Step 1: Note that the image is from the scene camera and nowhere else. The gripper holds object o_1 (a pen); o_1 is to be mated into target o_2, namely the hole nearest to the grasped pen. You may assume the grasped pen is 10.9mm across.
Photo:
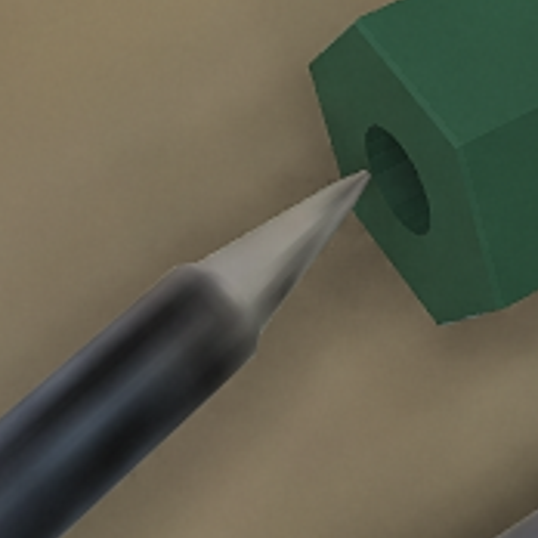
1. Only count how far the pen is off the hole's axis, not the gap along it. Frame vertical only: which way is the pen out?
Toward the top

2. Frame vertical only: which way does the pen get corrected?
Toward the bottom

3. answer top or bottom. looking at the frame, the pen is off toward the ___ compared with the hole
top

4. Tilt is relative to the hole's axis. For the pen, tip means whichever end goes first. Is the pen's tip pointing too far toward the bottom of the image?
No

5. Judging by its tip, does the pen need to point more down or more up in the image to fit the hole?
down

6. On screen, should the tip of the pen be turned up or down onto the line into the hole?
down

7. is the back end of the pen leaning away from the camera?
no

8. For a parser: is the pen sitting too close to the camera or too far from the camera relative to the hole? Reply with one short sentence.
It is too far from the camera.

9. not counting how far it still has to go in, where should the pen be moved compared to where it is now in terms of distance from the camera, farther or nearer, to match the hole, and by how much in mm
nearer, 4.5 mm
